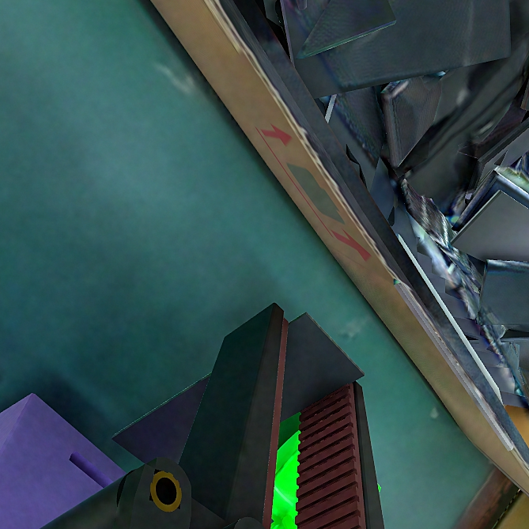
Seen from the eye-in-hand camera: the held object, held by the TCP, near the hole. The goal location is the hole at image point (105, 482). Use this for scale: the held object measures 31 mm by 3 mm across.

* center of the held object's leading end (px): (143, 458)
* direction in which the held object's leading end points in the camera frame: [-0.78, 0.54, 0.33]
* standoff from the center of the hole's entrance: 4.5 mm
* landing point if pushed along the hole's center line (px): (133, 464)
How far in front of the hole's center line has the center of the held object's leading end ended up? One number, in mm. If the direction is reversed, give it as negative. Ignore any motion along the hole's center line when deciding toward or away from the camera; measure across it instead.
-19.6
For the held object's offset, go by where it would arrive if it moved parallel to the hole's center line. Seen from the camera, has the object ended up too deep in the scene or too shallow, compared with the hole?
Too deep
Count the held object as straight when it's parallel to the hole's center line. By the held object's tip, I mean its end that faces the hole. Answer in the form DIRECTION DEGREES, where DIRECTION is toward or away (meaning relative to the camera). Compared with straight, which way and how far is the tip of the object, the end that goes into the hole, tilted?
away 14
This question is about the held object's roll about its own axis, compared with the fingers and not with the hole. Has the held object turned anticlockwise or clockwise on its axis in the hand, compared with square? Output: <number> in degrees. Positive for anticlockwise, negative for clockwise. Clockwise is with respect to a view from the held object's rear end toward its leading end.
-1
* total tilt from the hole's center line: 14 degrees
